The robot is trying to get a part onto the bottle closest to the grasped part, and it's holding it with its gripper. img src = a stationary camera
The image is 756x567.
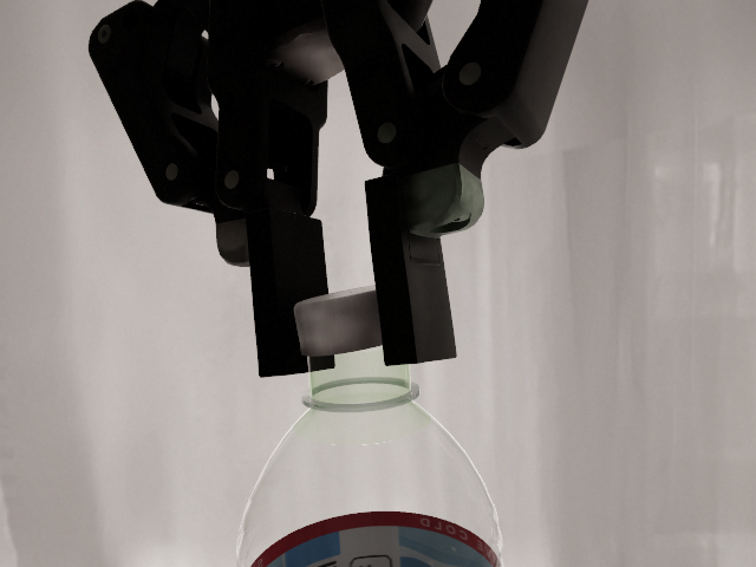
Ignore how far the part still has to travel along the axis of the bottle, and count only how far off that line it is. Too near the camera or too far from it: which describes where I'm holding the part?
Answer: Too near the camera.
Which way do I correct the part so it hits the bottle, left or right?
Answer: left
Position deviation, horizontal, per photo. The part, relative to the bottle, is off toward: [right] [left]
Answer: Right
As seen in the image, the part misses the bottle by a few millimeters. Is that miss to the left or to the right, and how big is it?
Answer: To the right, 0.7 mm
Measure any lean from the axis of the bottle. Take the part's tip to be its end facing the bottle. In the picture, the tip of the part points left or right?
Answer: right
